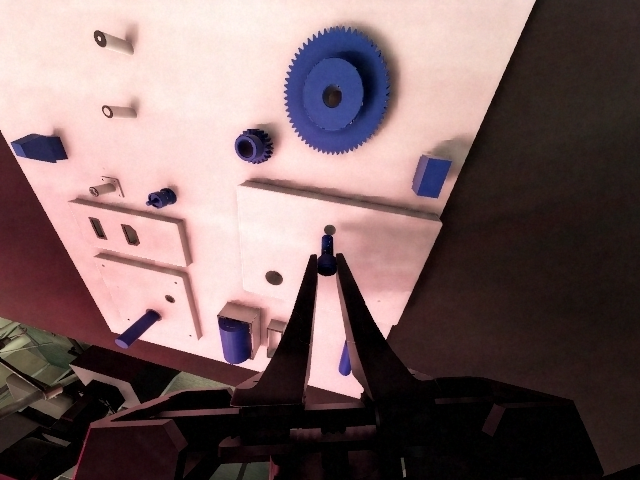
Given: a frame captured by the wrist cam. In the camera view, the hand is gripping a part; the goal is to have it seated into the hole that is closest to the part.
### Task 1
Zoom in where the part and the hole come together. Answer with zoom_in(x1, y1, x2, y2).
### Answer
zoom_in(290, 180, 390, 280)
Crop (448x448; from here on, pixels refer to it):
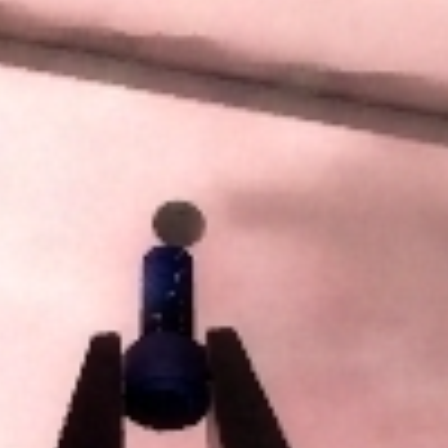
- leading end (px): (167, 260)
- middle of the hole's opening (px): (178, 225)
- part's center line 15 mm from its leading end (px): (166, 331)
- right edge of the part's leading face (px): (192, 265)
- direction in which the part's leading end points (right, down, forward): [0.03, -0.70, 0.71]
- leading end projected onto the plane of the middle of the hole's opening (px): (178, 228)
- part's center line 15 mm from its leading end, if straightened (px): (152, 308)

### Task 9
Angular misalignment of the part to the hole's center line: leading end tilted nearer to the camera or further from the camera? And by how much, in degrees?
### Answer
13.8° nearer

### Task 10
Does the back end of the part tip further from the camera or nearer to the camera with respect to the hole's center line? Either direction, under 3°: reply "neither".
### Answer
further

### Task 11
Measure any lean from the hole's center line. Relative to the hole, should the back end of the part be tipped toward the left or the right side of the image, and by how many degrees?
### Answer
Toward the left side, 12.1 degrees

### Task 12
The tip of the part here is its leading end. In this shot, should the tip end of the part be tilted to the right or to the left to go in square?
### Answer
It should be tilted to the right.
